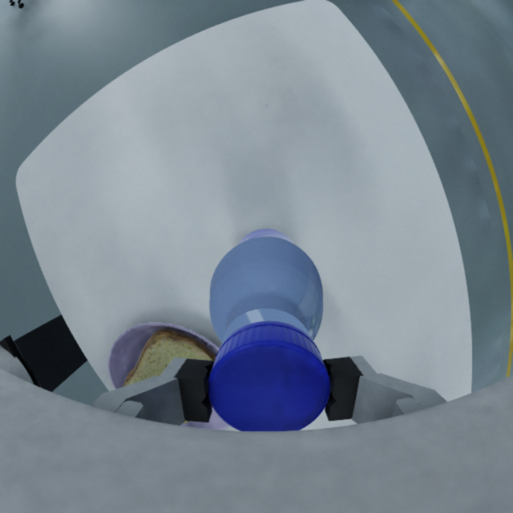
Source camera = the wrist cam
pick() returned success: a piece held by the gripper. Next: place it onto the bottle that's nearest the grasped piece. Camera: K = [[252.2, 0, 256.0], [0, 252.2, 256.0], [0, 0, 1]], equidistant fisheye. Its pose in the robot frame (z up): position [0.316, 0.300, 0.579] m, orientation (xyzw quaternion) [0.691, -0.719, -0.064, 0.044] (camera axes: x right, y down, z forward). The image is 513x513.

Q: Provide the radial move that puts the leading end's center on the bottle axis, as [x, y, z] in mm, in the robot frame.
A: [6.7, 0.1, 0.0]

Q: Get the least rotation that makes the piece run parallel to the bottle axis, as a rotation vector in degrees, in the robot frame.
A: [1, -5, 0]

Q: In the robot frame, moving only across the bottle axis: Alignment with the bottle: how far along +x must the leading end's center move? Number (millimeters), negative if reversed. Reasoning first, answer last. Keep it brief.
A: Move right ≈ 0.0 mm, along [0.00, -1.00, 0.00]
Move to the far side ≈ -6.7 mm, along [-1.00, 0.00, 0.00]
x: 0.0 × 0.0 + -6.7 × -1.0 = 6.7 mm
Answer: 6.7

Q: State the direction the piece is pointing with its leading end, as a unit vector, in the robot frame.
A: [-0.09, -0.01, -1.00]

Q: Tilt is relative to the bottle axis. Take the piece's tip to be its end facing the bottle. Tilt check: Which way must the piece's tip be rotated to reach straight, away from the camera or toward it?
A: The tip must be rotated 5° toward the camera.

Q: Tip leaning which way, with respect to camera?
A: Away from the camera.

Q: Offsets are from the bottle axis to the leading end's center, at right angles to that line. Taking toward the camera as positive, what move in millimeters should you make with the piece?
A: 6.7 mm

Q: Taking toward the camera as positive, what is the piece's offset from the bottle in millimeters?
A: -6.7 mm
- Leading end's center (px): (268, 369)
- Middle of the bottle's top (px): (267, 349)
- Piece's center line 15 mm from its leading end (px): (268, 391)
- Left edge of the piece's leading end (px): (215, 369)
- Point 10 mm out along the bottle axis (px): (268, 363)
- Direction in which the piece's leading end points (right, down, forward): [0.04, -0.06, 1.00]
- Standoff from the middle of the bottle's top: 4.5 mm
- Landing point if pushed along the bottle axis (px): (268, 363)
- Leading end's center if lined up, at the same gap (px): (268, 355)
